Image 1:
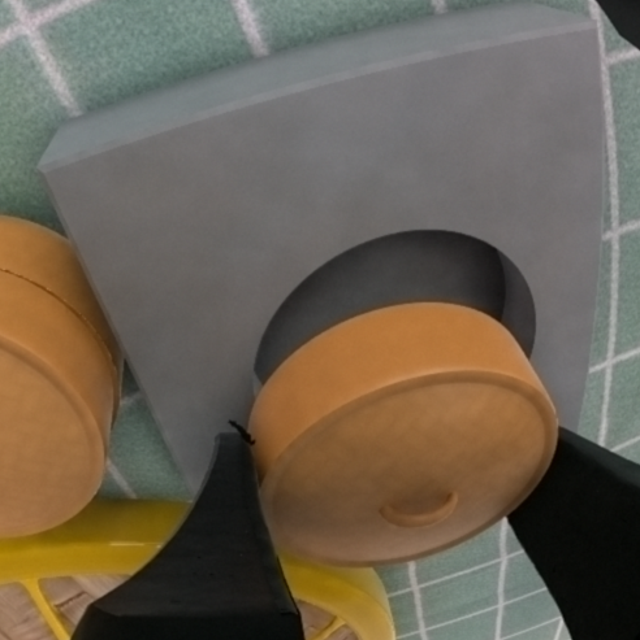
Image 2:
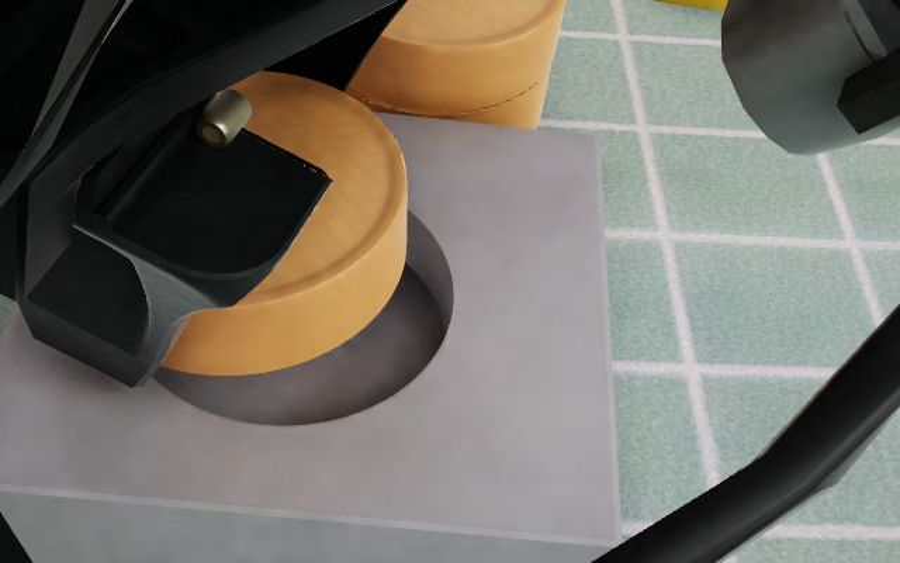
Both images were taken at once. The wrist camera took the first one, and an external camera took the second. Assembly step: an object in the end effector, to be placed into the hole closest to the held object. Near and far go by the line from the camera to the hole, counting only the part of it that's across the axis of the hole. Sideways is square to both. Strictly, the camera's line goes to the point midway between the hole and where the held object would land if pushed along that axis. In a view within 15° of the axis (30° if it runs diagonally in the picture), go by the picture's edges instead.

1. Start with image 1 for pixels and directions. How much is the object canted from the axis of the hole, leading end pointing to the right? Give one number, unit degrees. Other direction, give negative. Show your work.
Leading end at [392, 421]
20 mm back along its center line: [416, 498]
If it were straight, that would be at [418, 493]
The difference has a component of 3.4 px to the left
At about 5.28 px/mm, that's 3.4 / 5.28 = 0.6 mm
Its back end leans asin(0.6 / 20) = 2° that way, so its leading end points to the right
Answer: 2
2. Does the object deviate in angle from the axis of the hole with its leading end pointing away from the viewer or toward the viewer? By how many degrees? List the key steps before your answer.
If it were straight, the object would be seen about 48° from end-on
It's seen about 51° from end-on
Its back end leans 51 - 48 = 3° away from the viewer, so its leading end points toward the viewer
Answer: 3 degrees toward
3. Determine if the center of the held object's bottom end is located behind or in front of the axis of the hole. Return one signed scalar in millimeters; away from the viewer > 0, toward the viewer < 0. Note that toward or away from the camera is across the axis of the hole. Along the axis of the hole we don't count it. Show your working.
Image 1: leading end at [392, 421], hole at [402, 367]
Image 2: leading end at [243, 245], hole at [289, 286]
Let g be the gap along the axis, d the offset away from image 1's camera, and s the offset to the right in image 1
s ≈ -6.3 mm
In image 1 it looks 9.2 mm out along the axis: 0.69 g + 0.73 d + 0.03 s = 9.2
In image 2 it looks -8.4 mm across the axis (right is positive): -1.0 d + 0.05 s = -8.4
Solving: g = 5.1 mm, d = 8.1 mm
Answer: 8.1
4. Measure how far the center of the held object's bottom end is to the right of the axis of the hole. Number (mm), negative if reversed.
-6.3
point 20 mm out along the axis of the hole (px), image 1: [432, 435]
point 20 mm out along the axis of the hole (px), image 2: [287, 212]
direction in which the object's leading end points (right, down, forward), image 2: [-0.03, 0.67, 0.74]
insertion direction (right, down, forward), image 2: [-0.09, 0.65, 0.76]
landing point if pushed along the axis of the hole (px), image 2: [244, 263]
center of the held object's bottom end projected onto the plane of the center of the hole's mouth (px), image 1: [386, 405]
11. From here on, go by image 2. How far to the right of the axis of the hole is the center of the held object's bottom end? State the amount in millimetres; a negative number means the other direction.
-8.2
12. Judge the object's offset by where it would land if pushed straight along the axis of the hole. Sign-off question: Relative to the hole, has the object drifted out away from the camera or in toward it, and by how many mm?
Out away from the camera, 6.2 mm
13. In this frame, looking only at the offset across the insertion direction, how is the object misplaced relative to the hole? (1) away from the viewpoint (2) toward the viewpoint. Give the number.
1
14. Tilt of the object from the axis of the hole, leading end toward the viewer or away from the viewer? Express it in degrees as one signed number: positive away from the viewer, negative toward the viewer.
-2
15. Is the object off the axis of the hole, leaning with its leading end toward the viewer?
yes
